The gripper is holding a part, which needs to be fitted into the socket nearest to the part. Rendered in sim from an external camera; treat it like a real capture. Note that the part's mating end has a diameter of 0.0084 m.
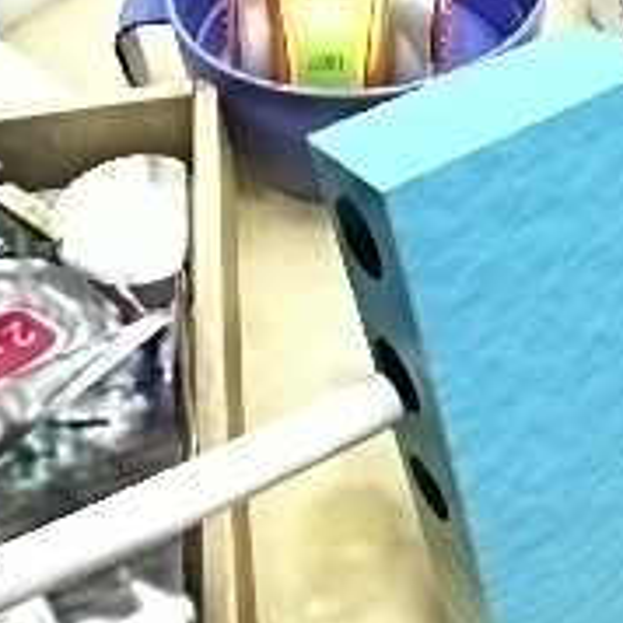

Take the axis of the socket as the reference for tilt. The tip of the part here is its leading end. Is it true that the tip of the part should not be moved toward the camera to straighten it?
No

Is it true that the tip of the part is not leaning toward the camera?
Yes

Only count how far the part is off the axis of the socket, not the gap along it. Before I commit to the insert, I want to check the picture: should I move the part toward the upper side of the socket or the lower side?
Move it toward the upper side in the picture.

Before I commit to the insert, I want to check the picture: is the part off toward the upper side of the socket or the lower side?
It's off toward the lower side in the picture.
